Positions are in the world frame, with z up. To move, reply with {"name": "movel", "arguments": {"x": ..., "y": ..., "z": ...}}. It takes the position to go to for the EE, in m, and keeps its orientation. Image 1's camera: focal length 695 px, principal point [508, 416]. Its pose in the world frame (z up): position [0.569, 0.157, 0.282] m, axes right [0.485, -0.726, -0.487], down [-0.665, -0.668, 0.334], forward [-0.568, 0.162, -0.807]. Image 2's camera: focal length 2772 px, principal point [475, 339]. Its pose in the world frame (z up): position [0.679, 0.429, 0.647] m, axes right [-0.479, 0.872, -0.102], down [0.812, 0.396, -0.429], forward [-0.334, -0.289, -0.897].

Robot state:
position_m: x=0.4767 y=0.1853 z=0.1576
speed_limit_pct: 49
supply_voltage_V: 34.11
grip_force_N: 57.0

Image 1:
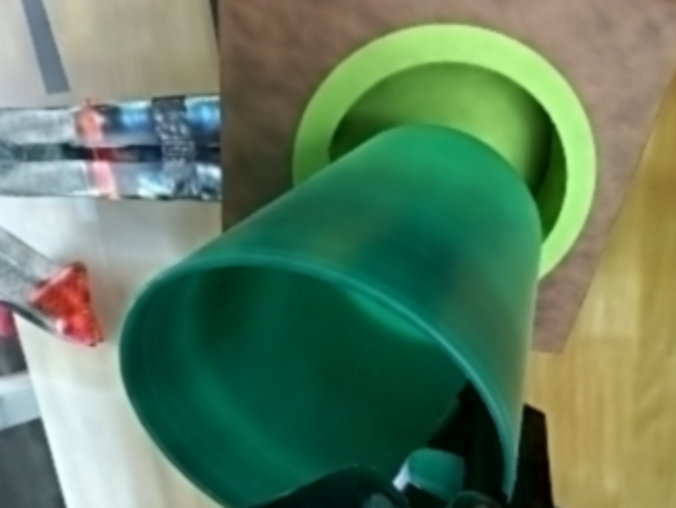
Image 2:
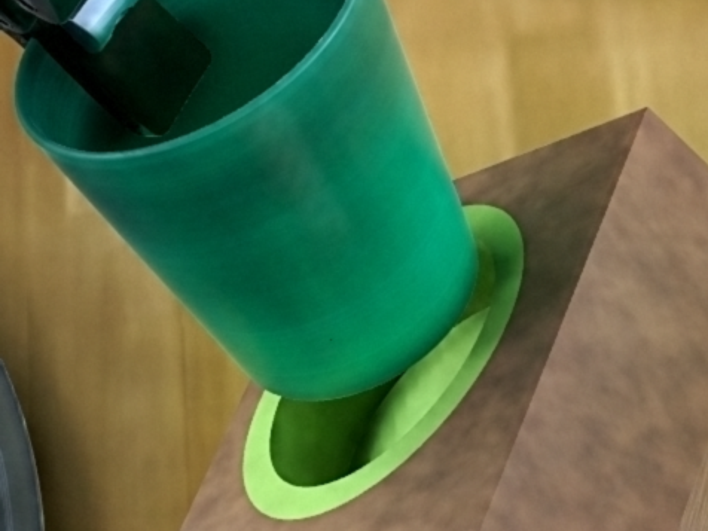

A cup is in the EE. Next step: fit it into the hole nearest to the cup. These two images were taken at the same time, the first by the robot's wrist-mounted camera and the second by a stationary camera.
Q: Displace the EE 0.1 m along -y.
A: {"name": "movel", "arguments": {"x": 0.4767, "y": 0.0853, "z": 0.1576}}
